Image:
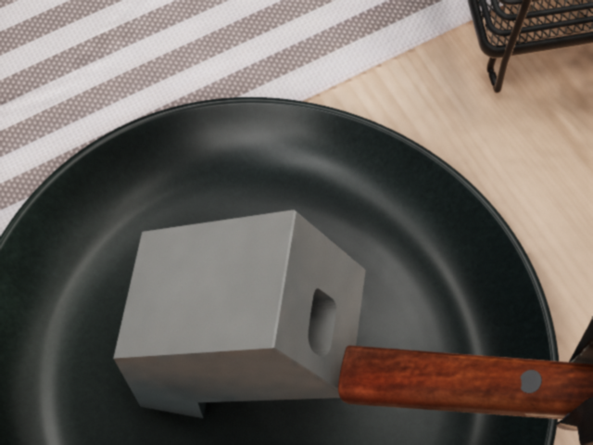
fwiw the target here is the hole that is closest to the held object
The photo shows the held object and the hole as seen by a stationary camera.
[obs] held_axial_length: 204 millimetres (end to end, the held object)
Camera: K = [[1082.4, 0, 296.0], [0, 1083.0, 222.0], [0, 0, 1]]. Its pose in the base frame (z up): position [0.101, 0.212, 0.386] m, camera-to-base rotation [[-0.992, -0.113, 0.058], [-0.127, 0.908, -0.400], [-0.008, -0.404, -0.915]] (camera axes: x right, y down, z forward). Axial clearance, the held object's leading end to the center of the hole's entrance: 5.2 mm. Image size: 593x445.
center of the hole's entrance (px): [322, 324]
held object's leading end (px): [347, 375]
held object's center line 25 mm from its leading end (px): [419, 380]
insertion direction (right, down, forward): [-0.84, 0.12, 0.53]
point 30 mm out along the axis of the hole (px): [410, 317]
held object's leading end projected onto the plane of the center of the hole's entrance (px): [332, 375]
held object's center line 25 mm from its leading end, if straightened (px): [421, 371]
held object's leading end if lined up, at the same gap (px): [336, 323]

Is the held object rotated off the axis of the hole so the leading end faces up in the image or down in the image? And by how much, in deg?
up, 6°

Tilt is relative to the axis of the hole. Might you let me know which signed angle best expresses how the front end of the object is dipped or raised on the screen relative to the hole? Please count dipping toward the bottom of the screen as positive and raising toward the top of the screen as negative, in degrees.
-6°

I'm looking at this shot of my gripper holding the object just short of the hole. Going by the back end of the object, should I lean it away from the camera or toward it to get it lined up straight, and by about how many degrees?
Away from the camera, 3°

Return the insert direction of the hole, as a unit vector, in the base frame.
[0.85, 0.00, -0.52]

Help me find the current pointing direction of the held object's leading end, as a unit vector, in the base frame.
[0.84, -0.11, -0.53]

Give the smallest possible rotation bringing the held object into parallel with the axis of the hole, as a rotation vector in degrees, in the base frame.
[3, -1, 5]

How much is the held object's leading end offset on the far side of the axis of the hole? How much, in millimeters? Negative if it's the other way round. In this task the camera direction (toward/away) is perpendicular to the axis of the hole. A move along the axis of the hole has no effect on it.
+4

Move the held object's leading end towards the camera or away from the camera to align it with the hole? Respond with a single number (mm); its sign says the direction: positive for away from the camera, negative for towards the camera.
-4
